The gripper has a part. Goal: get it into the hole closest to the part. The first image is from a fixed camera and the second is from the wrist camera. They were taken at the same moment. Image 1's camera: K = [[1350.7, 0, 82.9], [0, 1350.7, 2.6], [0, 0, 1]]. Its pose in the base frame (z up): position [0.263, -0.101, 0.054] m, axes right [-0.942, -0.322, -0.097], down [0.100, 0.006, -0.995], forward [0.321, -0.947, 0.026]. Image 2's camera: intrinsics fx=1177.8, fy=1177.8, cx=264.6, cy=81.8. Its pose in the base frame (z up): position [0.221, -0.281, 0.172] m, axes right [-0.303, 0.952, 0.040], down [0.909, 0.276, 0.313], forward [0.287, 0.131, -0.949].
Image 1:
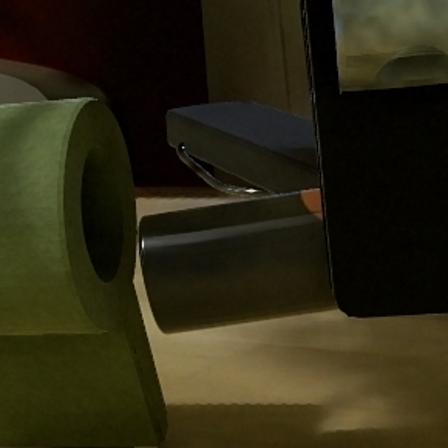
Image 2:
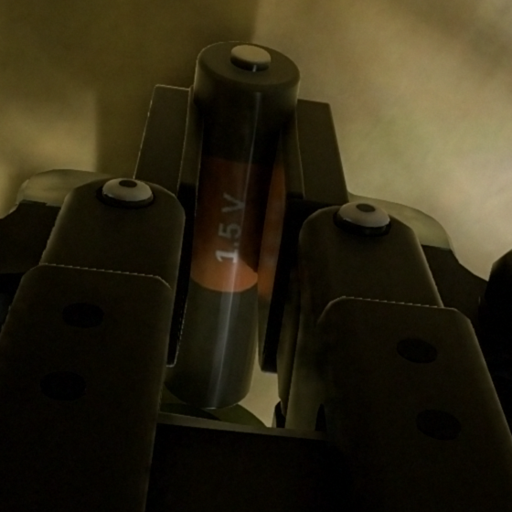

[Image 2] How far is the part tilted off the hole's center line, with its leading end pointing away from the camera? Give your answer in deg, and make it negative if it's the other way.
8
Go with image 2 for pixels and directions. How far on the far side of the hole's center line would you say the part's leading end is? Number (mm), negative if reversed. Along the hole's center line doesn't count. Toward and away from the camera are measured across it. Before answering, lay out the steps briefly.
Image 2: leading end at (204, 381), hole at (191, 440)
Image 1: leading end at (146, 276), hole at (103, 213)
Let g be the gap along the axis, d the offset away from image 2's camera, and s the offset to the right in image 2
s ≈ -0.9 mm
In image 2 it looks 8.2 mm out along the axis: 0.83 g + 0.56 d = 8.2
In image 1 it looks 7.7 mm across the axis (down is positive): 1.0 d - 0.04 s = 7.7
Solving: g = 4.7 mm, d = 7.7 mm
Answer: 7.7
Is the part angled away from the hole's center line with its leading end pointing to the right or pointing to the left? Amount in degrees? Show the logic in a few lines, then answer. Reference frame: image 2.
Leading end at (204, 381)
50 mm back along its center line: (260, 64)
If it were straight, that would be at (315, 60)
The difference has a component of 49.8 px to the left
At about 7.82 px/mm, that's 49.8 / 7.82 = 6.4 mm
Its back end leans asin(6.4 / 50) = 7° that way, so its leading end points to the right
Answer: right, 7 degrees
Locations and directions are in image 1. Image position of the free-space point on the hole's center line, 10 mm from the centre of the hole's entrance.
(183, 209)
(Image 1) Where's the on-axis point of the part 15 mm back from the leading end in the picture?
(270, 253)
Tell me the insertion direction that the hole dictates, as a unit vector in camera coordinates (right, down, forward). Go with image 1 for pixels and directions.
[-0.94, 0.10, 0.32]
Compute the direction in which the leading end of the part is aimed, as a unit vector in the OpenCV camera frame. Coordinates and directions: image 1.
[-0.96, 0.21, 0.17]
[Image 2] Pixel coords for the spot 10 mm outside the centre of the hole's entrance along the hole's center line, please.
(212, 379)
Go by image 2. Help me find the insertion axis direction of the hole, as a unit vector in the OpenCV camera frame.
[-0.30, 0.91, 0.29]
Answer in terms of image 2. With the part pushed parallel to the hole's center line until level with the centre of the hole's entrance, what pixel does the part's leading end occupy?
(195, 409)
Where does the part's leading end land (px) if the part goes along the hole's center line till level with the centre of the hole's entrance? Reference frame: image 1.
(108, 278)
